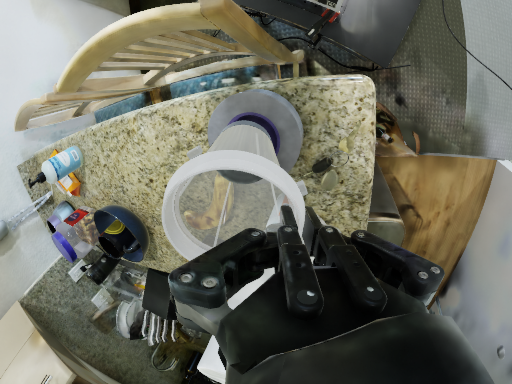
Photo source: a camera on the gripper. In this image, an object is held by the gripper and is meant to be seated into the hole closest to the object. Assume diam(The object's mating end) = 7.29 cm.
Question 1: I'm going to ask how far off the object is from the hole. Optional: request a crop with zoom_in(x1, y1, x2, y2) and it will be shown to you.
zoom_in(110, 60, 350, 300)
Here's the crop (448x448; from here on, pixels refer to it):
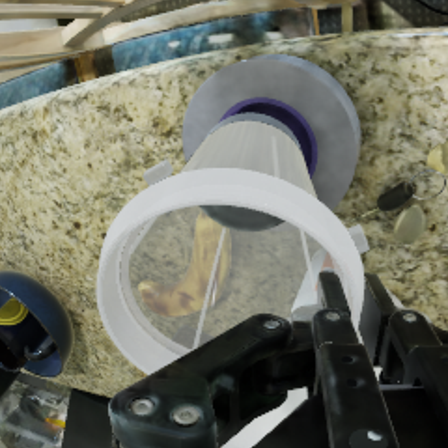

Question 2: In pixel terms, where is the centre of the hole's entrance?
(264, 150)

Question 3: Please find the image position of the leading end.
(251, 162)

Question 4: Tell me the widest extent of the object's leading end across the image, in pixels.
102 px

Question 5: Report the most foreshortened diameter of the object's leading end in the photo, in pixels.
95 px

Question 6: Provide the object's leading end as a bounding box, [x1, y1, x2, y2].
[200, 112, 302, 207]

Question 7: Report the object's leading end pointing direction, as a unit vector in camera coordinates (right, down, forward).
[0.01, -0.53, 0.85]

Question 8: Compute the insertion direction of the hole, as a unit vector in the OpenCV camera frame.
[0.28, -0.50, 0.82]

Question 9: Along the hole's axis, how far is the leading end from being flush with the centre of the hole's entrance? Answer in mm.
Can't tell exactly from this far: probably 14 to 48 mm. A closer look would settle it.

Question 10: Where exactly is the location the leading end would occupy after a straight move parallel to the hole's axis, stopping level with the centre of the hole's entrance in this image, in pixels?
(266, 146)

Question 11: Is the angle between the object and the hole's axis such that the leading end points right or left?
Left

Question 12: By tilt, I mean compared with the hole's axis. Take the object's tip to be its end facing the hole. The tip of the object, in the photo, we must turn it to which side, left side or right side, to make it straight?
right

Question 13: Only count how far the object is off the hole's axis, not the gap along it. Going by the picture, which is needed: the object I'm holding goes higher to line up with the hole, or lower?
lower

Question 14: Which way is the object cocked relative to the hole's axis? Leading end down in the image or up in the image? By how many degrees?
Up, 1°
